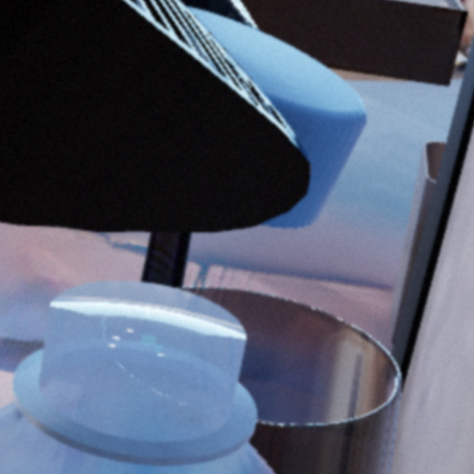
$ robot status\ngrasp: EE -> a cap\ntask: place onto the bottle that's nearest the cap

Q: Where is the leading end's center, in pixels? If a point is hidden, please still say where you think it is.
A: x=201, y=164
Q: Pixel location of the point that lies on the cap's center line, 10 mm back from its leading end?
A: x=236, y=86
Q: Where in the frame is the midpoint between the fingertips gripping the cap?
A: x=275, y=195
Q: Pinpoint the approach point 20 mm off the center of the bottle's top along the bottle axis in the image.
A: x=173, y=174
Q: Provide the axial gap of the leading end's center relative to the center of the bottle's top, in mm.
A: 23 mm
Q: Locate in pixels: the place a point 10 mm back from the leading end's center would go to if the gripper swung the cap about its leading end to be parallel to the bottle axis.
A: x=216, y=82
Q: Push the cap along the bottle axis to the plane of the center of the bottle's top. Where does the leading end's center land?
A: x=170, y=335
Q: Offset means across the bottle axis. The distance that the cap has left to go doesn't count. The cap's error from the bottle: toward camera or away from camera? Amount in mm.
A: Toward camera, 2 mm.
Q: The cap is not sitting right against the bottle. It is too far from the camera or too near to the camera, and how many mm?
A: Too near to the camera, by 2 mm.
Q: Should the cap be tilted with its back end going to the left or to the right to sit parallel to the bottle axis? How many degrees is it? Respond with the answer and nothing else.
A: Left, 14 degrees
